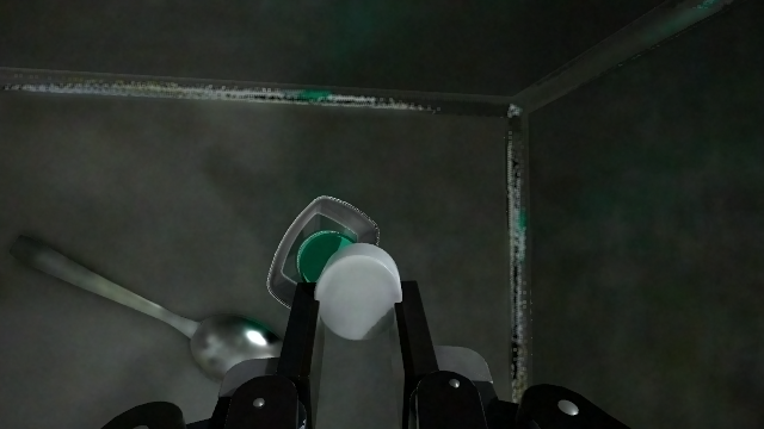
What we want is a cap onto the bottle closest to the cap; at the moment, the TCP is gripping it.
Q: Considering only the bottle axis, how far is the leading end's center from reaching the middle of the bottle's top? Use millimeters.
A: Can't tell exactly from nearly end-on: about 0 to 14 mm. A side view would settle it.
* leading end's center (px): (360, 280)
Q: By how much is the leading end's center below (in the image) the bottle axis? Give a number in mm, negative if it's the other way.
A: 4
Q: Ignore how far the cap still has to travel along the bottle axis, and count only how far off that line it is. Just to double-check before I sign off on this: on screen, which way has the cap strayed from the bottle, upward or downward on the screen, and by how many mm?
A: Downward, 4 mm
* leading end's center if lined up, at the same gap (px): (334, 266)
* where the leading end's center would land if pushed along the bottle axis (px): (358, 278)
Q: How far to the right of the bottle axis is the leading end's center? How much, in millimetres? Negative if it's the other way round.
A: 8
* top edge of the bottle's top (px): (332, 232)
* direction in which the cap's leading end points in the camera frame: [-0.01, -0.11, 0.99]
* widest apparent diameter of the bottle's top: 66 px
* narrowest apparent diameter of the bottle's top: 64 px
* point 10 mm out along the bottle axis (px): (335, 268)
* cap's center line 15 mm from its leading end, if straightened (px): (369, 287)
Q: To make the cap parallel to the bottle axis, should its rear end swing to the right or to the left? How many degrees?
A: right, 11°
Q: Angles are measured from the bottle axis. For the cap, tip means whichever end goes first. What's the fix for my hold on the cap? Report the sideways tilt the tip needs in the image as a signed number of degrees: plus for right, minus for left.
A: -11°
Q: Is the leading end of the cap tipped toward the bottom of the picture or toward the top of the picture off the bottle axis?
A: up
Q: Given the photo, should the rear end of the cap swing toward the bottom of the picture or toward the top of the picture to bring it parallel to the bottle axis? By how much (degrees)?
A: up, 8°
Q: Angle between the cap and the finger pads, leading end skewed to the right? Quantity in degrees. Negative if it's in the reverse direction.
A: 2
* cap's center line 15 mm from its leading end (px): (358, 295)
